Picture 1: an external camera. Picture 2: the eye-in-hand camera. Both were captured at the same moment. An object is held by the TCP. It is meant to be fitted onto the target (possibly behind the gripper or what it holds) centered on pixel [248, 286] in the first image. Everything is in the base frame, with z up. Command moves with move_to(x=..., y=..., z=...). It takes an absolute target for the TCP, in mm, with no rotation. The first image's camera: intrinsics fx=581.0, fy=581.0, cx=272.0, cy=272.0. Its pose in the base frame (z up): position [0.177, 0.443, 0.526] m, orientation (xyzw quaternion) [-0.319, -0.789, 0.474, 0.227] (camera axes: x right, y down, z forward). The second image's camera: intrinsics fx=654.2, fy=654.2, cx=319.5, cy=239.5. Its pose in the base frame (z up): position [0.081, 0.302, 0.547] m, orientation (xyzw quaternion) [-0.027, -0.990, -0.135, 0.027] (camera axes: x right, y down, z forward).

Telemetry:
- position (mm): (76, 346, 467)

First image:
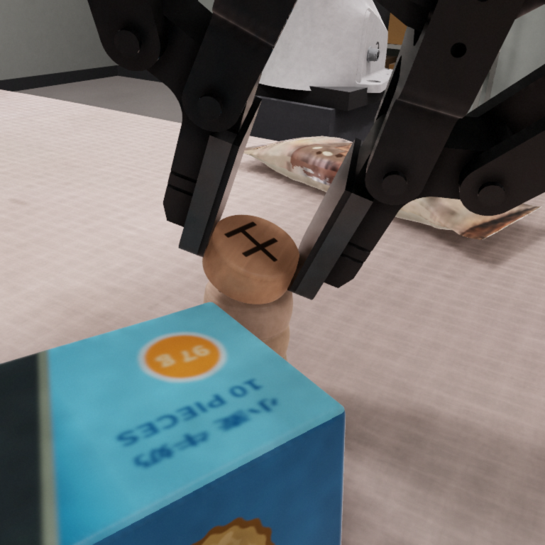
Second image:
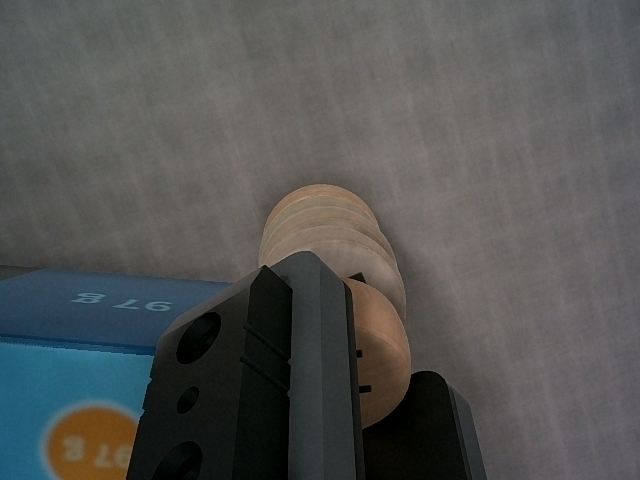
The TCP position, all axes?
(76, 346, 467)
